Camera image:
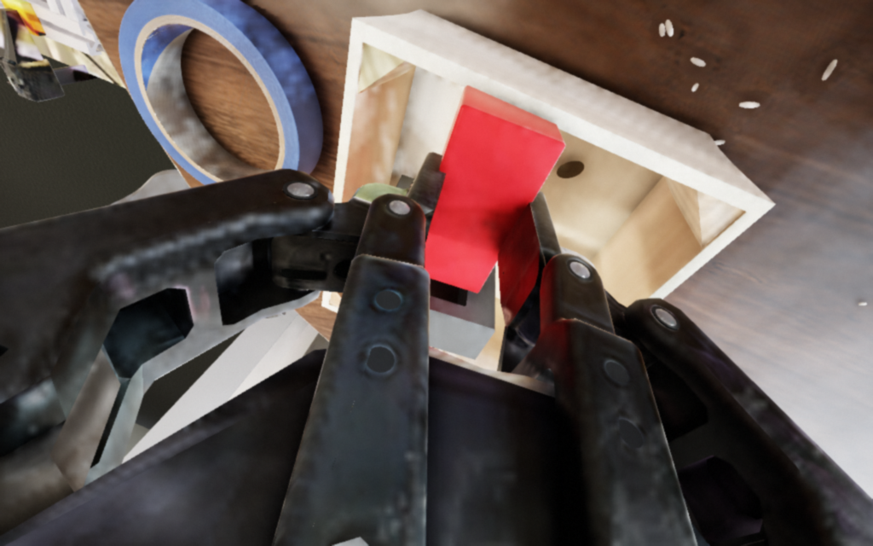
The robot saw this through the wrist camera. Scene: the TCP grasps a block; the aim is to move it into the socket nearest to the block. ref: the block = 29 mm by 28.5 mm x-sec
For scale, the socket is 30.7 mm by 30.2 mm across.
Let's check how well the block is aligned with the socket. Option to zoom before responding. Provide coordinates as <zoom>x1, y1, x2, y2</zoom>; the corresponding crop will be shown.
<zoom>300, 0, 670, 370</zoom>
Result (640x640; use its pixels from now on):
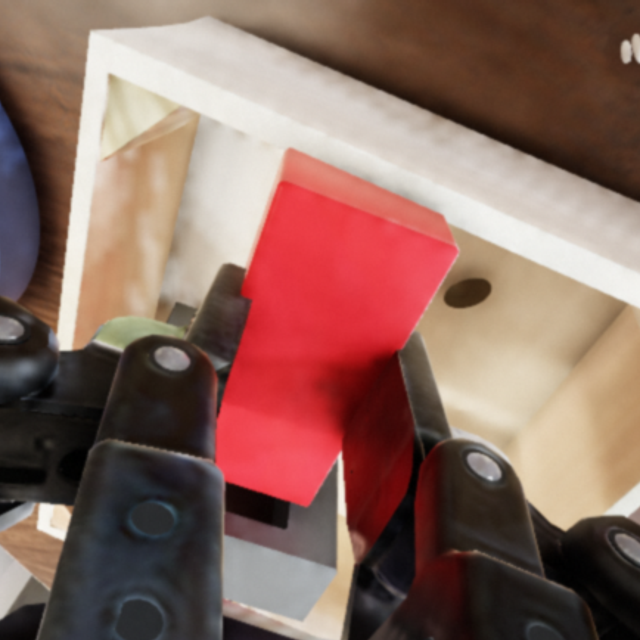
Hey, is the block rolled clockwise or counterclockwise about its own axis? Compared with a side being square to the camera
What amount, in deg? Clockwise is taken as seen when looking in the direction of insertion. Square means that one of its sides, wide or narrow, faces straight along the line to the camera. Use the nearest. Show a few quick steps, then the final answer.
Across its leading end, its midline runs from [191, 427] to [310, 466]
Square to the camera, that would run from [194, 421] to [309, 472]
So it's rolled about 10° counterclockwise
=> 10 degrees counterclockwise
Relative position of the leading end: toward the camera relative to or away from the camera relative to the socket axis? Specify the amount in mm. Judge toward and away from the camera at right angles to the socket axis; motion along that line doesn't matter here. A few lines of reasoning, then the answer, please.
Leading end at [251, 447], socket at [229, 462]
Gap along the axis ≈ 3.8 mm
Pushed straight in, it lands at [246, 458]
Its miss has a component of 10.4 px away from the camera
Scale that way ≈ 2.81 px/mm
Offset = 10.4 / 2.81 = 3.7 mm
=> 3.7 mm away
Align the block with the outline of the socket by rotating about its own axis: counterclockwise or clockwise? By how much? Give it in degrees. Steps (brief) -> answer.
Across its leading end, its midline runs from [191, 427] to [310, 466]
Matched to the socket, that would run from [192, 426] to [310, 466]
So it's rolled about 1° counterclockwise
=> 1 degree clockwise
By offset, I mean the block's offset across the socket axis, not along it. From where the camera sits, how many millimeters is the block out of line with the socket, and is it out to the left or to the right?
3.3 mm, to the right
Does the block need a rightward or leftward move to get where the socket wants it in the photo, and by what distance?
Leftward, 3.3 mm
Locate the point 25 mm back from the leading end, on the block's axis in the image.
[291, 359]
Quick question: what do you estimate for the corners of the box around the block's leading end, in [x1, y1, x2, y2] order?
[180, 392, 311, 509]
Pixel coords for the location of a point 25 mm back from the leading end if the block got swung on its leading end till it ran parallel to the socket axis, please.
[289, 358]
